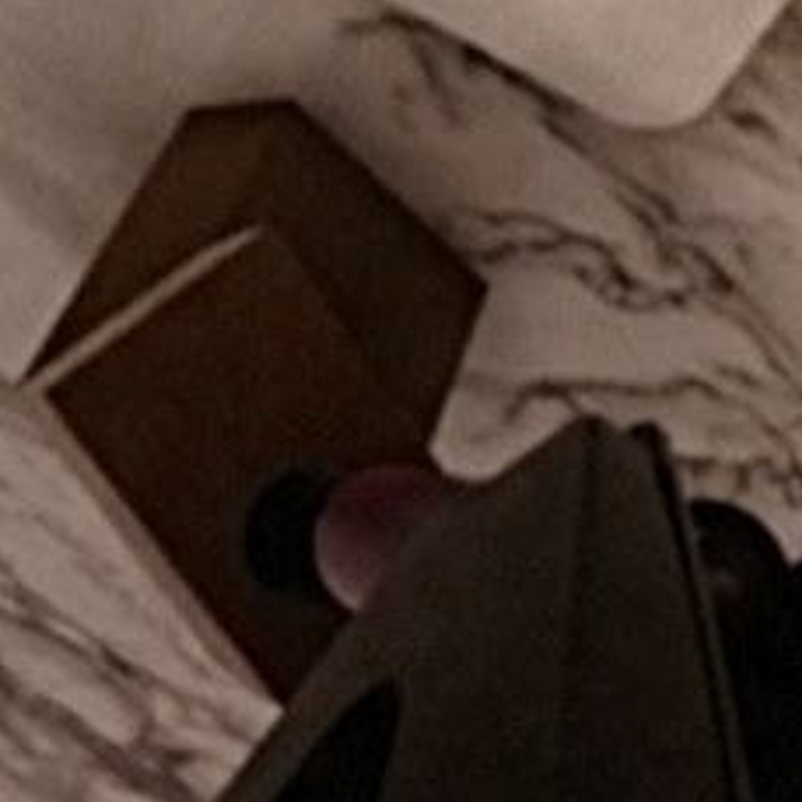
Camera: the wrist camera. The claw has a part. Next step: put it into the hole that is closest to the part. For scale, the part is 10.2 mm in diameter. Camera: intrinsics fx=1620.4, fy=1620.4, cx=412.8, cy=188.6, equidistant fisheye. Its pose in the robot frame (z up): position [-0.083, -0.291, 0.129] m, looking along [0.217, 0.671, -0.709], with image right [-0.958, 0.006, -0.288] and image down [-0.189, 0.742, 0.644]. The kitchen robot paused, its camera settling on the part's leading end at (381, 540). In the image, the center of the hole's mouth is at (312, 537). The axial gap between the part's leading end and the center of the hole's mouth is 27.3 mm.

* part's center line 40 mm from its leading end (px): (670, 605)
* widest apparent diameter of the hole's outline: 136 px
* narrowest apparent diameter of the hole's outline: 130 px
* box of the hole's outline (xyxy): [245, 469, 376, 605]
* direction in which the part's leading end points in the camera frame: [-0.35, 0.12, 0.93]
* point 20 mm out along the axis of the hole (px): (388, 558)
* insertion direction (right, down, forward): [-0.34, 0.13, 0.93]
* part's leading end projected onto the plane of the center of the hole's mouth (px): (278, 515)
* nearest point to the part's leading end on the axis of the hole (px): (422, 567)
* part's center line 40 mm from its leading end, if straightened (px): (662, 604)

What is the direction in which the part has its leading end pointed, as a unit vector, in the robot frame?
[0.51, 0.71, -0.48]

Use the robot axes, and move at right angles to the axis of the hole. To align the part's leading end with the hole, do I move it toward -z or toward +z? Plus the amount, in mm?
0.0 mm

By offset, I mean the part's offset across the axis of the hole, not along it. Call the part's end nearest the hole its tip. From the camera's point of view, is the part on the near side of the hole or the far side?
The near side.

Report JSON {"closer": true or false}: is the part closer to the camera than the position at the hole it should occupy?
{"closer": true}

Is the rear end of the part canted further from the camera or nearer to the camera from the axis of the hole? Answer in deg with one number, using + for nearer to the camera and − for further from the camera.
-1

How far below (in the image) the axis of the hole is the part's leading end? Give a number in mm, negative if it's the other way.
-1.1

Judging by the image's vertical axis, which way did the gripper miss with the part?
Up
